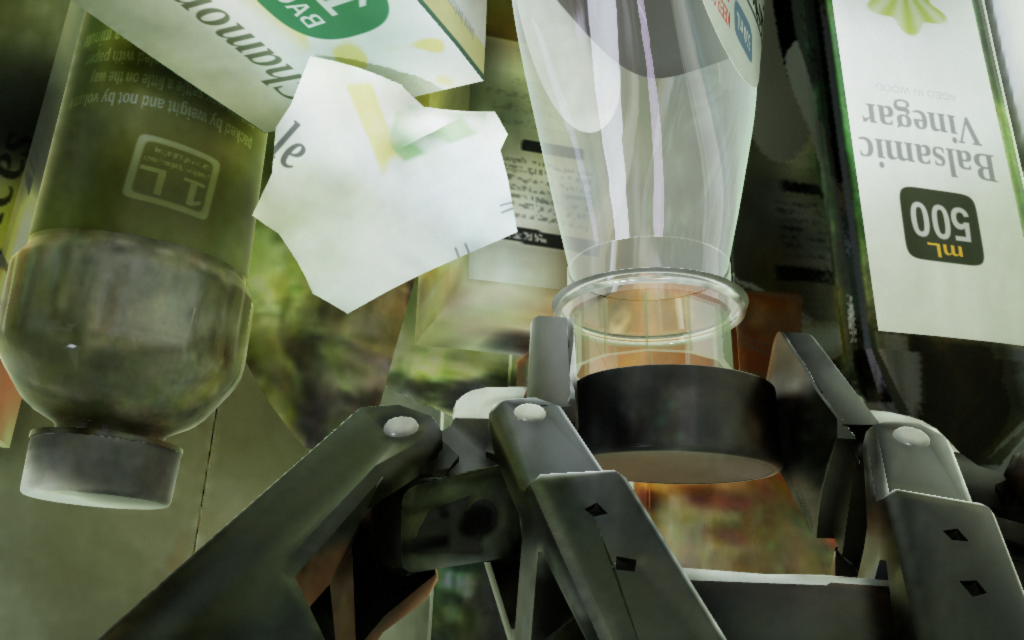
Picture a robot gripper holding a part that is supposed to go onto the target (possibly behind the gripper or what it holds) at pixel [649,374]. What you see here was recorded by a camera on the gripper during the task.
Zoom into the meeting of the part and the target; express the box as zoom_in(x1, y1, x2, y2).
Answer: zoom_in(430, 240, 830, 640)
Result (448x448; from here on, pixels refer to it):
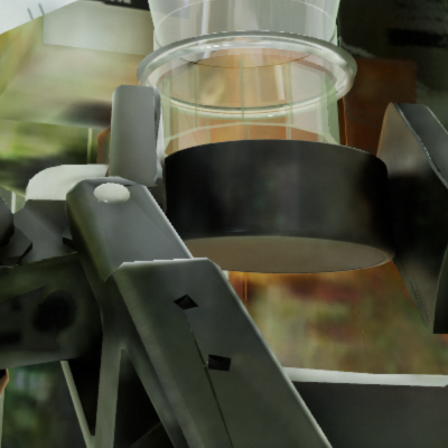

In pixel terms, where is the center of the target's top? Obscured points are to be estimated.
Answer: [246, 150]

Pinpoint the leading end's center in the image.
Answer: [270, 167]

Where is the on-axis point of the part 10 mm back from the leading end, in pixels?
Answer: [271, 225]

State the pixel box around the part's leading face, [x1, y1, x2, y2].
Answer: [157, 137, 387, 191]

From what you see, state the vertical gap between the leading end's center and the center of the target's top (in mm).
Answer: 6.3

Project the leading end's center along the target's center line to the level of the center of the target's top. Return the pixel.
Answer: [269, 132]

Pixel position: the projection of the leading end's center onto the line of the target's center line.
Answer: [247, 183]

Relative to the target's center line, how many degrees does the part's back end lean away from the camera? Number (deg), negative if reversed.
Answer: 2

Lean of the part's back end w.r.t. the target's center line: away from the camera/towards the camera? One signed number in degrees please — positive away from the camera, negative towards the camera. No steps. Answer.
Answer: 2

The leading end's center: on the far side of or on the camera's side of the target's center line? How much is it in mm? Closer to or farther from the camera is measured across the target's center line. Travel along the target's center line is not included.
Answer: 10.7 mm to the camera's side

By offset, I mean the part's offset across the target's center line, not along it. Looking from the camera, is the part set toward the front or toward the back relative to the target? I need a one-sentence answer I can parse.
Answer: It is set toward the front.

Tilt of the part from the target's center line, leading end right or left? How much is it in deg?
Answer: 1 degree right

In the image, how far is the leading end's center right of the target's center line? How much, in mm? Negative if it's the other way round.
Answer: 4.1

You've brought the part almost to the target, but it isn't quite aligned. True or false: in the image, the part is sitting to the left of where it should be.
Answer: False
